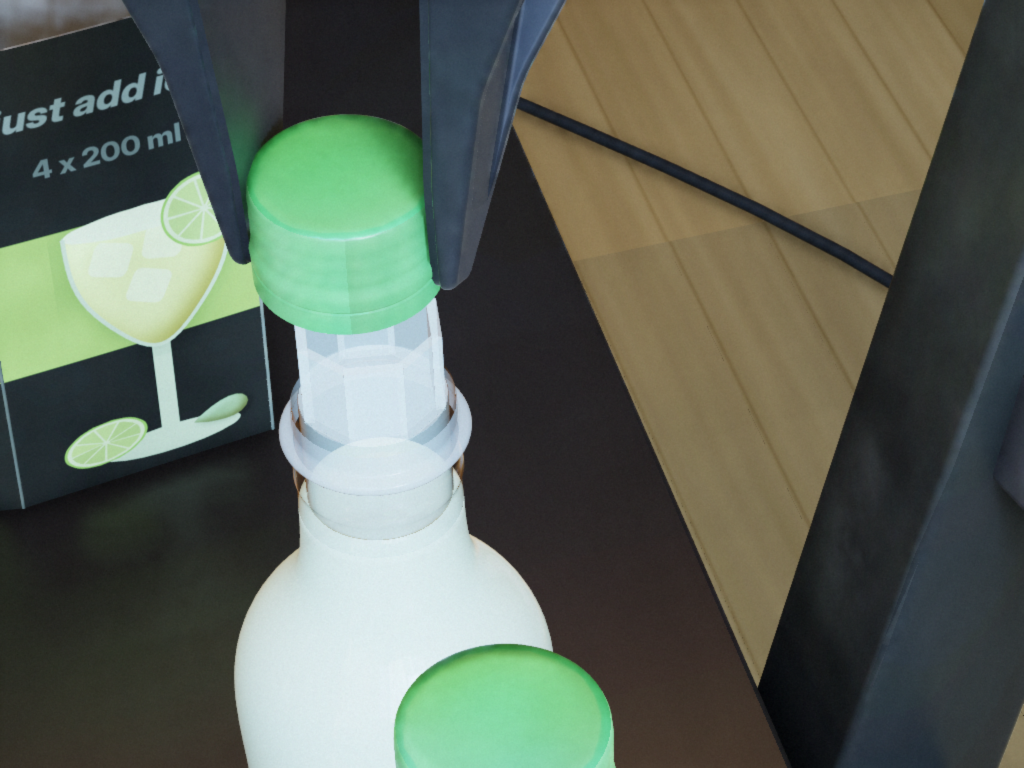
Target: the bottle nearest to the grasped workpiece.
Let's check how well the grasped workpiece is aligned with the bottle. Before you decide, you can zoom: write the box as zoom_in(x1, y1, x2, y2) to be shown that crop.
zoom_in(250, 170, 570, 490)
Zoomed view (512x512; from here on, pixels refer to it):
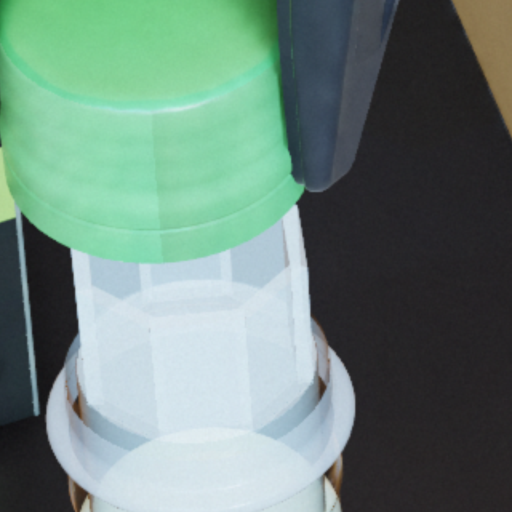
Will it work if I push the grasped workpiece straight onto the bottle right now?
No. Tilt the grasped workpiece's upper end 3 degrees farther from the camera, pivoting on its lower end. Move the grasped workpiece 1.6 mm right and 3.6 mm closer to the camera. Then push it straight on.
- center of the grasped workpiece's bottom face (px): (159, 156)
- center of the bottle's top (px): (187, 247)
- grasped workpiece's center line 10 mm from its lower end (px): (152, 66)
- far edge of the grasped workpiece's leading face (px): (151, 54)
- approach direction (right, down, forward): [0.03, 0.74, 0.68]
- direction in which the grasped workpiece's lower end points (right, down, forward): [0.02, 0.70, 0.71]
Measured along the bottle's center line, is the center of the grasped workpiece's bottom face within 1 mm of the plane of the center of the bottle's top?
no
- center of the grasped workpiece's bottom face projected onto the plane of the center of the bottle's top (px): (165, 221)
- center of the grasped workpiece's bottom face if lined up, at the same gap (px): (181, 183)
